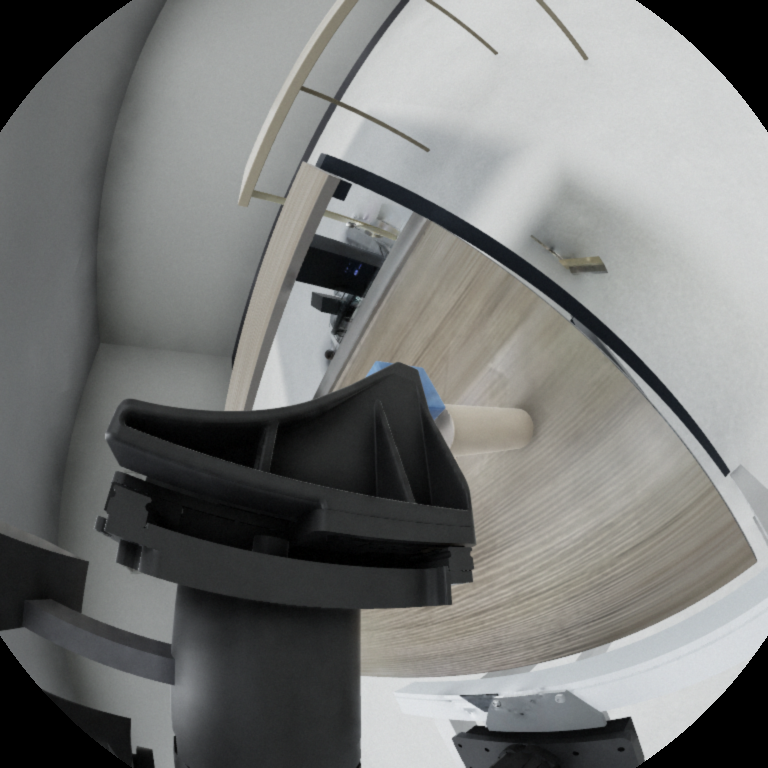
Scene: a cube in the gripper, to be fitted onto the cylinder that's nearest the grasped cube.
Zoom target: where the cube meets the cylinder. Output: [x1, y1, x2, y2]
[360, 320, 530, 490]
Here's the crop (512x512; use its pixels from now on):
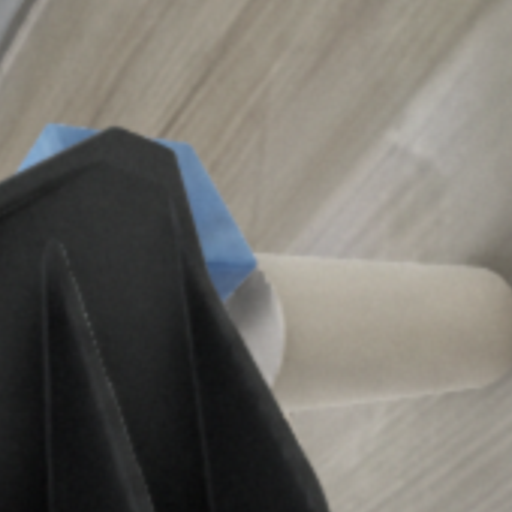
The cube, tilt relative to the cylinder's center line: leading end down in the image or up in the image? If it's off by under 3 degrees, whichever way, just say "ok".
ok
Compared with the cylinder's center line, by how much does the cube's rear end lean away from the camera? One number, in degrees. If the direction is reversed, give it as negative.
1
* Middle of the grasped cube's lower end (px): (176, 257)
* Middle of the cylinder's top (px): (220, 334)
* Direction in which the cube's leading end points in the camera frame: [0.82, 0.08, 0.57]
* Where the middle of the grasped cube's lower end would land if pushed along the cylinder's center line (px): (223, 259)
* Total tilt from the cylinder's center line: 1 degree
